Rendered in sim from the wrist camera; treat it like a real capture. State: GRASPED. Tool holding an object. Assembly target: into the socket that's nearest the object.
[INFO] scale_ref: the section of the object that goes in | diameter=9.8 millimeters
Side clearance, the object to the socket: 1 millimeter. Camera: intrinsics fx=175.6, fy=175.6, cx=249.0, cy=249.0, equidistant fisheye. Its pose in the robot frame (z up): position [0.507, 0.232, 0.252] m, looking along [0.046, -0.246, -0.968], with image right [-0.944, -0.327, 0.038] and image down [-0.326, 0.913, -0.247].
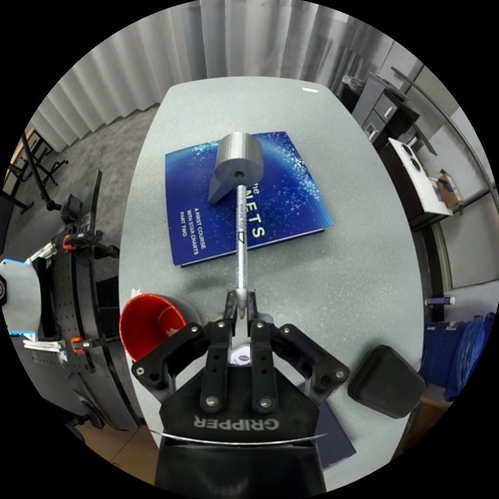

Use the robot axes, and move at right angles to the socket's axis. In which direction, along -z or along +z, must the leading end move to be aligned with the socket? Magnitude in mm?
-z, 3.3 mm
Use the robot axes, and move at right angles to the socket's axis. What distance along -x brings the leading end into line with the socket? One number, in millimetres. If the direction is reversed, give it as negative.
-3.0
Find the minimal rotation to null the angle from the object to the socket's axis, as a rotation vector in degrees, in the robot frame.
[7, 3, 0]
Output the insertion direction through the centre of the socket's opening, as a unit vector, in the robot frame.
[0.33, -0.94, 0.00]
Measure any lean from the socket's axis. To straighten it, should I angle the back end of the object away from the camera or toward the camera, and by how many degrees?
Toward the camera, 8 degrees
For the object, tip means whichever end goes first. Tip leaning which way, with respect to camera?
Toward the camera.
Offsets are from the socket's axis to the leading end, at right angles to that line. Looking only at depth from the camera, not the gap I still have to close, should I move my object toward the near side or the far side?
Toward the far side.
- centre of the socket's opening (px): (239,174)
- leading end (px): (241,187)
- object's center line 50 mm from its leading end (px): (241,236)
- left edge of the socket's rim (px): (233,174)
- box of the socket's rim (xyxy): [233, 171, 244, 177]
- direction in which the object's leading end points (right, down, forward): [-0.01, -0.99, 0.11]
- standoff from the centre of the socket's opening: 18.8 mm
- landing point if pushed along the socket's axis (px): (242,172)
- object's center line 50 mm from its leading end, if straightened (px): (241,234)
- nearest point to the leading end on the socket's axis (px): (238,188)
